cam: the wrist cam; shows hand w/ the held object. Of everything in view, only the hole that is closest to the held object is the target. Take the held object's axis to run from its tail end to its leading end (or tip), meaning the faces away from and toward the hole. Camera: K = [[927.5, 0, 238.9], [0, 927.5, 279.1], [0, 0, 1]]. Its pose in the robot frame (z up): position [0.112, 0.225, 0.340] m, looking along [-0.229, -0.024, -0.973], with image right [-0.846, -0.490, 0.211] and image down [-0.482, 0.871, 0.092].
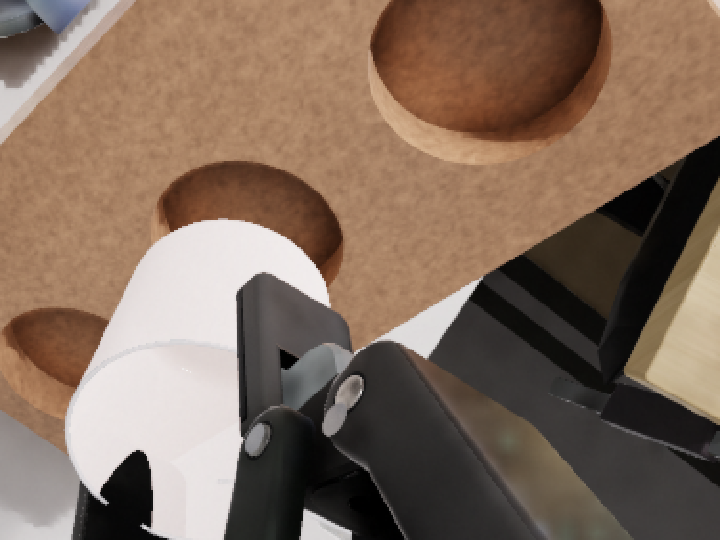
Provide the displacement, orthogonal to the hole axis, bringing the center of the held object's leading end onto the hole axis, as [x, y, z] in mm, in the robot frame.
[-0.2, 0.2, -0.2]
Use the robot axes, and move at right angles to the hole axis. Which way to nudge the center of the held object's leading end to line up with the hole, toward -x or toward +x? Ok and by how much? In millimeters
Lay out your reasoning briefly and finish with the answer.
Move to the right ≈ 0.1 mm, along [-0.94, -0.26, 0.22]
Move away from the viewer ≈ 0.4 mm, along [-0.35, 0.71, -0.61]
x: 0.1 × -0.94 + 0.4 × -0.35 = -0.2 mm
Answer: 0.2 mm -x
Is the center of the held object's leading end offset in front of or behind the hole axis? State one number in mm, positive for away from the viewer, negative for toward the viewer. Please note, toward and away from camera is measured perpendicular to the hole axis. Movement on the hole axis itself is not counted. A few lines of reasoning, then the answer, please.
Leading end at [230, 302], hole at [245, 243]
Gap along the axis ≈ 22.0 mm
Pushed straight in, it lands at [245, 242]
Its miss has a component of 1.2 px toward the viewer
Scale that way ≈ 3.27 px/mm
Offset = 1.2 / 3.27 = 0.4 mm
Answer: -0.4
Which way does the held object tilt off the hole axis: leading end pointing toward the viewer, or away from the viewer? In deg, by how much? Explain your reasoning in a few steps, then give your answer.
Leading end at [230, 302]
30 mm back along its center line: [211, 387]
If it were straight, that would be at [205, 402]
The difference has a component of 14.8 px toward the viewer
At about 3.44 px/mm, that's 14.8 / 3.44 = 4.3 mm
Its tail end leans asin(4.3 / 30) = 8° that way, so its leading end points away from the viewer
Answer: 8 degrees away
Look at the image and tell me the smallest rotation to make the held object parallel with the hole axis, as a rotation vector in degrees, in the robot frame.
[-8, -2, 1]
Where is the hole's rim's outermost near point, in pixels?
[265, 164]
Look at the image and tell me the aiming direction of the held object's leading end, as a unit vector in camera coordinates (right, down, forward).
[0.12, -0.53, 0.84]
